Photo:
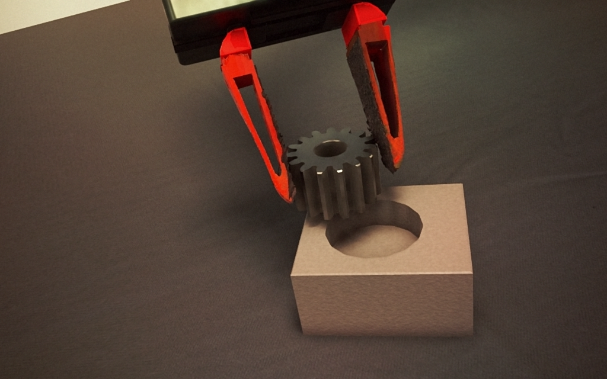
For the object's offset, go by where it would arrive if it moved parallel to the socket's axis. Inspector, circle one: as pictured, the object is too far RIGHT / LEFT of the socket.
Left
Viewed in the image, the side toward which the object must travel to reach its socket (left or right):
Right
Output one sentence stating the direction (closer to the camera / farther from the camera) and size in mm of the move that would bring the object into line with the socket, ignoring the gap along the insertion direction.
Move it 21.3 mm closer to the camera.
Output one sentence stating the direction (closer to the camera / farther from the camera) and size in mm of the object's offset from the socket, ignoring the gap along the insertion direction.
The object is 21.3 mm farther from the camera.
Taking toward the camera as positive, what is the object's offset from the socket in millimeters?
-21.3 mm
